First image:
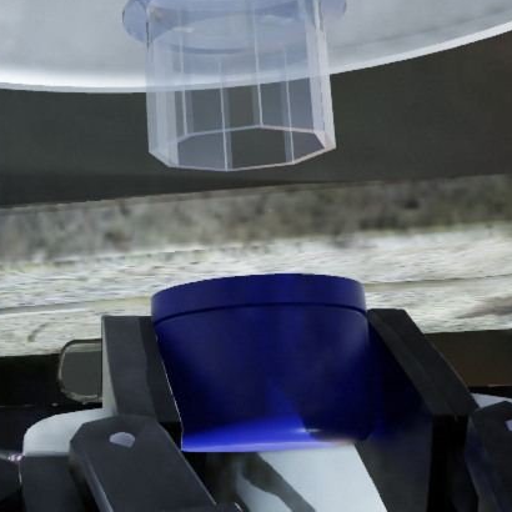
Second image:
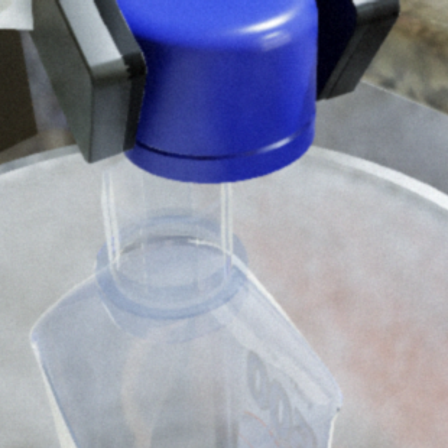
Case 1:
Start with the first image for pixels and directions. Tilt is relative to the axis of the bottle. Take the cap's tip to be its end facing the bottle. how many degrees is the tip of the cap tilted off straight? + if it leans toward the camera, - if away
-3°
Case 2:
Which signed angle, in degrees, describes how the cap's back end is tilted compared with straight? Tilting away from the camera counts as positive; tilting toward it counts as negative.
-3°
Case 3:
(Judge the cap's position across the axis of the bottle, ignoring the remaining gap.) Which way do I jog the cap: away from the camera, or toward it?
toward
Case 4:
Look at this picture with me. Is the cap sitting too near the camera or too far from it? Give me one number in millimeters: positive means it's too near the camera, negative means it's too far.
-15.3 mm
